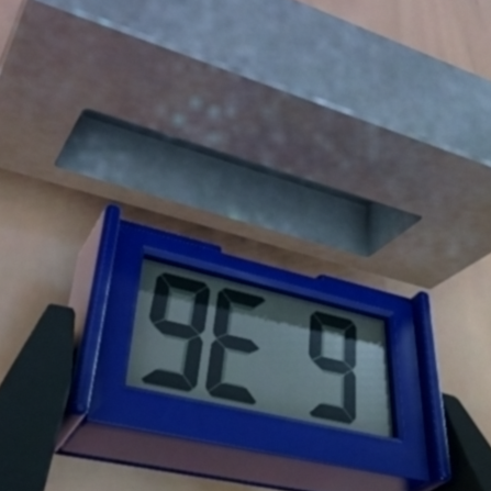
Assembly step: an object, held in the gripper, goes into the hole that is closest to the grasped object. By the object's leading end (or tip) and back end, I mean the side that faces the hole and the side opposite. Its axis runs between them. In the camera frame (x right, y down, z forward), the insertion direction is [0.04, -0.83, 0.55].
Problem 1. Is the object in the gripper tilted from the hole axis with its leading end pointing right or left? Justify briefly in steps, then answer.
Leading end at (261, 272)
30 mm back along its center line: (255, 439)
If it were straight, that would be at (247, 445)
The difference has a component of 7.6 px right
At about 6.42 px/mm, that's 7.6 / 6.42 = 1.2 mm
Its back end leans asin(1.2 / 30) = 2° that way, so its leading end points left
So: left
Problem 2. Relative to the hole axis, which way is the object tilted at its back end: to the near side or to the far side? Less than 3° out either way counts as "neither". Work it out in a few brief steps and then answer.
Leading end at (261, 272)
30 mm back along its center line: (255, 439)
If it were straight, that would be at (247, 445)
The difference has a component of 5.6 px to the near side
At about 1.71 px/mm, that's 5.6 / 1.71 = 3.3 mm
Its back end leans asin(3.3 / 30) = 6° that way, so its leading end points to the far side
So: near side
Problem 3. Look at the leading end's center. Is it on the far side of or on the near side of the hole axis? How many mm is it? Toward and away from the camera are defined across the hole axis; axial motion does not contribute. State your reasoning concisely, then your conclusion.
Leading end at (261, 272), hole at (244, 192)
Gap along the axis ≈ 11.8 mm
Pushed straight in, it lands at (265, 215)
Its miss has a component of 20.9 px to the far side
Scale that way ≈ 2.79 px/mm
Offset = 20.9 / 2.79 = 7.5 mm
So: 7.5 mm to the far side
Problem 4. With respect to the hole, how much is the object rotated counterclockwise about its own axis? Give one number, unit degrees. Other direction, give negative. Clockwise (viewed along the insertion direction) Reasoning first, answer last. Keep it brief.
Across its leading end, its midline runs from (92, 227) to (405, 311)
Matched to the hole, that would run from (92, 226) to (404, 312)
So it's rolled about 1° counterclockwise
So: 1
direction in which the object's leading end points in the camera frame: [-0.01, -0.77, 0.64]
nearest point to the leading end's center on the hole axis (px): (239, 251)
